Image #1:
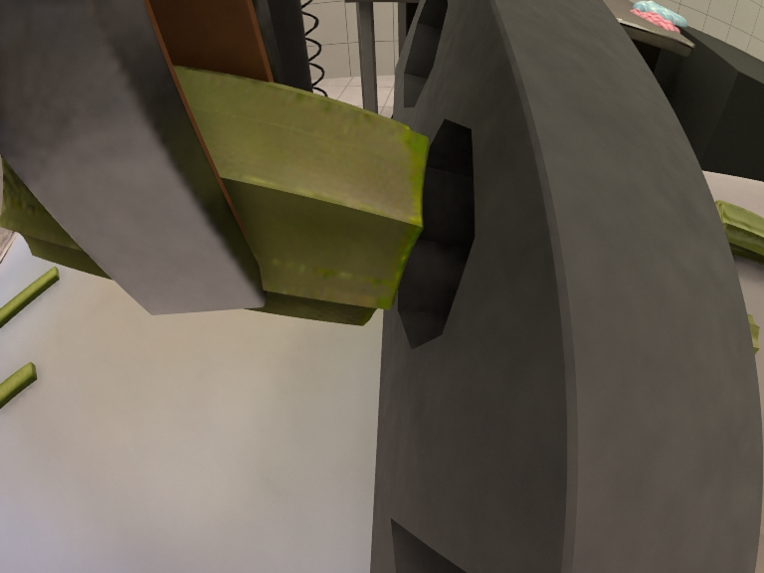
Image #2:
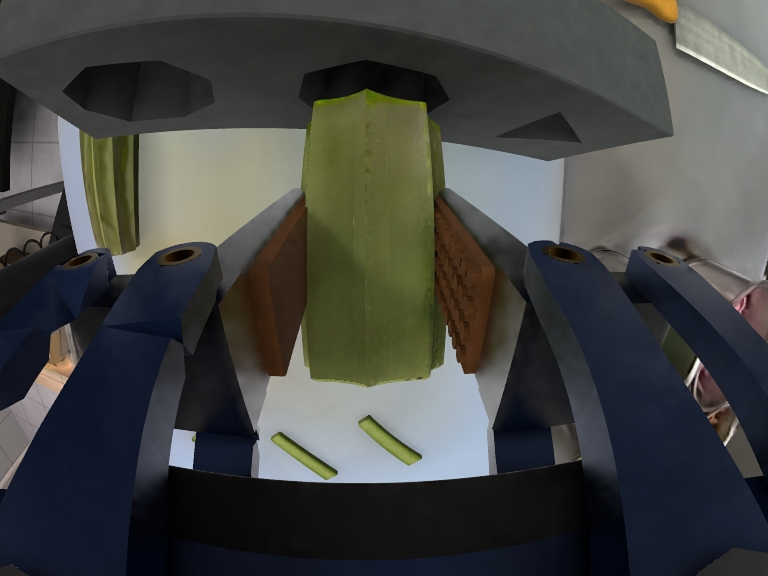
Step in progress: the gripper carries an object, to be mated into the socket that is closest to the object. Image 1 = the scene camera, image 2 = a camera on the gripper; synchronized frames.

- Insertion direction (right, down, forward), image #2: [0.00, -0.99, -0.12]
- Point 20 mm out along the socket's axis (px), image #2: (369, 160)
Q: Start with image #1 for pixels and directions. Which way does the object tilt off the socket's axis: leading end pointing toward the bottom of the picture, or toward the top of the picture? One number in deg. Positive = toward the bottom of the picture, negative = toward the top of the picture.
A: +5
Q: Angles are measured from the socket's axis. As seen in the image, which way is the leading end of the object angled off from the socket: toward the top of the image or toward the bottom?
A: bottom
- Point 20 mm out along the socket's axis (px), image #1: (326, 214)
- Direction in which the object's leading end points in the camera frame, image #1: [0.94, 0.20, 0.29]
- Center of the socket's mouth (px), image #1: (427, 231)
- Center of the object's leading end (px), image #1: (389, 224)
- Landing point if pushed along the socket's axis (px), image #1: (428, 231)
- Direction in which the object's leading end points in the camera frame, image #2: [0.00, -1.00, -0.01]
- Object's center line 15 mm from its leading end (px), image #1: (313, 205)
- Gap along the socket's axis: 7.7 mm
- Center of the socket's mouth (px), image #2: (370, 96)
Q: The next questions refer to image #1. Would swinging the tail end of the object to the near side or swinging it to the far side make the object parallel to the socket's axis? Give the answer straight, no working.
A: Far side
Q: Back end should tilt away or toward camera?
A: away
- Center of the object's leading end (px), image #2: (370, 120)
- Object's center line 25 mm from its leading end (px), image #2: (369, 203)
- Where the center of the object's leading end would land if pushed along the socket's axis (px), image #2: (370, 96)
